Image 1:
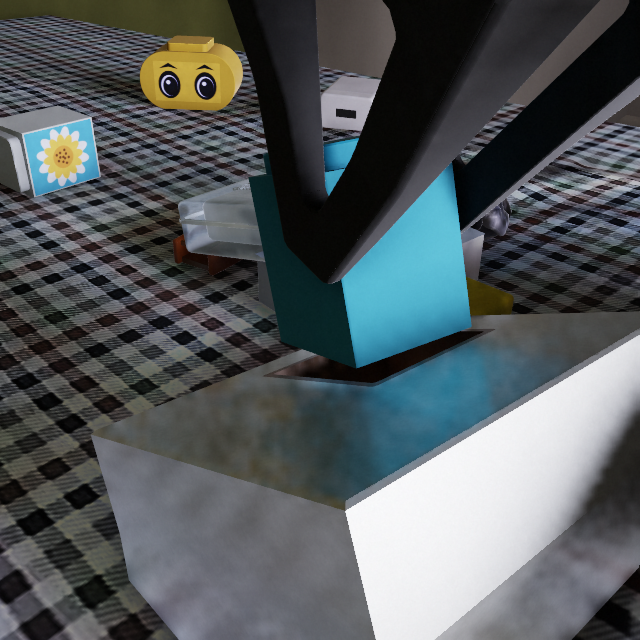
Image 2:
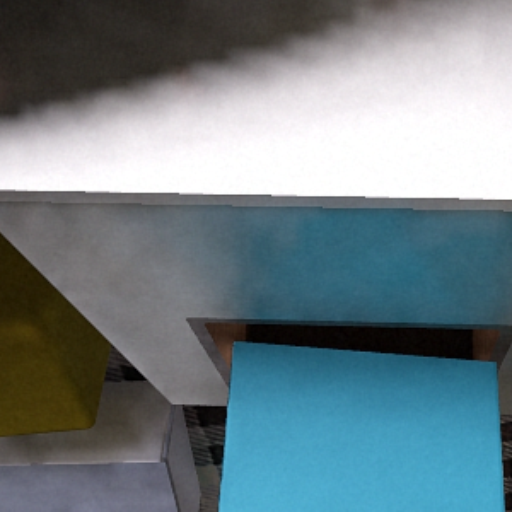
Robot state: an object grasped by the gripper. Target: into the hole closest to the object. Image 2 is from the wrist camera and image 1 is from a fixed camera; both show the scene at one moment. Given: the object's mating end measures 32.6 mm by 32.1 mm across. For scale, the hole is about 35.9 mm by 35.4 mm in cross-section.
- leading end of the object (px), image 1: (373, 335)
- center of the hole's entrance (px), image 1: (376, 353)
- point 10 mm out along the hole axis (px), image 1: (367, 310)
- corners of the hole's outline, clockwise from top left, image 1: (270, 374), (378, 331), (487, 330), (374, 383)
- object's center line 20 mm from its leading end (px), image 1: (361, 248)
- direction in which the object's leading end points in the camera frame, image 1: [0.15, 0.95, 0.26]
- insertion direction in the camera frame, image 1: [0.22, 0.96, 0.16]
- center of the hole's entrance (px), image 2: (354, 363)
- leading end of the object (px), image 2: (350, 394)
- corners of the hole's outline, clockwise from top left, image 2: (198, 322), (500, 329), (476, 396), (242, 390)
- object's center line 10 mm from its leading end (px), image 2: (348, 468)
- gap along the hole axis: 4.2 mm
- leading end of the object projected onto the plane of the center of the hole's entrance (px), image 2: (352, 364)
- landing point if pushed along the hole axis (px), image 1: (377, 352)
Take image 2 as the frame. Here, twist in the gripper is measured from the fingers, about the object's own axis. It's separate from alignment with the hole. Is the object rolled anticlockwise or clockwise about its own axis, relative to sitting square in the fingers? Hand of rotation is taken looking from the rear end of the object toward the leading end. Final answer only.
clockwise
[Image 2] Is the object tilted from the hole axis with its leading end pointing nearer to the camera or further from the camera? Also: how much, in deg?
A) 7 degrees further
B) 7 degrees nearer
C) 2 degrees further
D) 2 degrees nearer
A
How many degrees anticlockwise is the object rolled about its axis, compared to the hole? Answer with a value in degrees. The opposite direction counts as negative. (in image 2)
-8
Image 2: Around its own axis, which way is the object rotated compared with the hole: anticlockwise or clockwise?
clockwise
